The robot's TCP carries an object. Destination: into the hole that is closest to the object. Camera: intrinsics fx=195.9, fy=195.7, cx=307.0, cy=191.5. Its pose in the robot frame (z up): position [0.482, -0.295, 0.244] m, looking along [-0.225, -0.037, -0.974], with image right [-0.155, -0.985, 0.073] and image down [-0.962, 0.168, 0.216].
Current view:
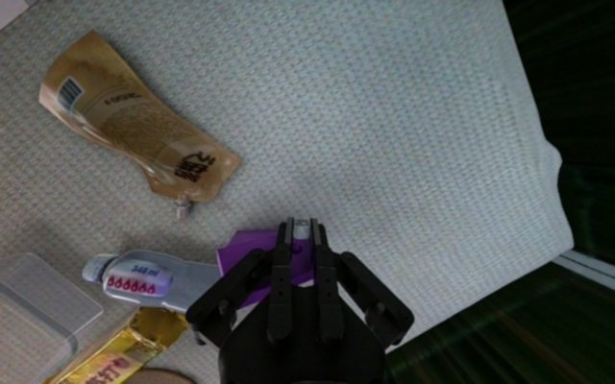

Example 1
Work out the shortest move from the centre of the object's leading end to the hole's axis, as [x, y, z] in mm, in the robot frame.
[2.0, 4.3, -2.7]
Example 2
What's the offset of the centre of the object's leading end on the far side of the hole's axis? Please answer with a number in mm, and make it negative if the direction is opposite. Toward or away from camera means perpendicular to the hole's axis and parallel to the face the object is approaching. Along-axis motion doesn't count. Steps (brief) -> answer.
Leading end at [301, 237], hole at [294, 248]
Gap along the axis ≈ 16.7 mm
Pushed straight in, it lands at [298, 250]
Its miss has a component of 1.6 px toward the camera
Scale that way ≈ 0.69 px/mm
Offset = 1.6 / 0.69 = 2.3 mm
Final answer: -2.3
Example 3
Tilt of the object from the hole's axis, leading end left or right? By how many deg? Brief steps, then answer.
Leading end at [301, 237]
10 mm back along its center line: [301, 226]
If it were straight, that would be at [302, 228]
The difference has a component of 1.0 px left
At about 1.05 px/mm, that's 1.0 / 1.05 = 1.0 mm
Its back end leans asin(1.0 / 10) = 6° that way, so its leading end points right
Final answer: right, 6 degrees
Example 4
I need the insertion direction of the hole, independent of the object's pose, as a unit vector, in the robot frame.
[-0.93, 0.28, -0.23]
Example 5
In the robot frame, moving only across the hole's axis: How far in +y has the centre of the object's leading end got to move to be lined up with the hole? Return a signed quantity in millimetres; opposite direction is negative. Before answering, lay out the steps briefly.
Move right ≈ -5.0 mm, along [-0.31, -0.95, 0.10]
Move away from the camera ≈ 2.3 mm, along [0.19, -0.16, -0.97]
y: -5.0 × -0.95 + 2.3 × -0.16 = 4.4 mm
Final answer: 4.4
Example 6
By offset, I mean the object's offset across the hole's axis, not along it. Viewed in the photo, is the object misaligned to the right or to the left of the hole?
Right
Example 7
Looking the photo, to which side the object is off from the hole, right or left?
Right
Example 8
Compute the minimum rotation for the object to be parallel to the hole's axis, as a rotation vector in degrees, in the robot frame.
[-5, -21, -4]
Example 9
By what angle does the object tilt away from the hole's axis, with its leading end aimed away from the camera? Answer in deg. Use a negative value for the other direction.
-21
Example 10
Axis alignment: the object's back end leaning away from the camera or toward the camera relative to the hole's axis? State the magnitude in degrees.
away, 21 degrees
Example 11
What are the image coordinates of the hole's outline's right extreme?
[302, 249]
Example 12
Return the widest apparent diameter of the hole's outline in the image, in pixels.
17 px
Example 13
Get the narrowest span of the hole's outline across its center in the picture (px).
11 px
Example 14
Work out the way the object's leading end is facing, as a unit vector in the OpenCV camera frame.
[-0.06, 1.00, 0.08]
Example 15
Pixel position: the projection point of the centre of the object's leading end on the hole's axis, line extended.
[296, 234]
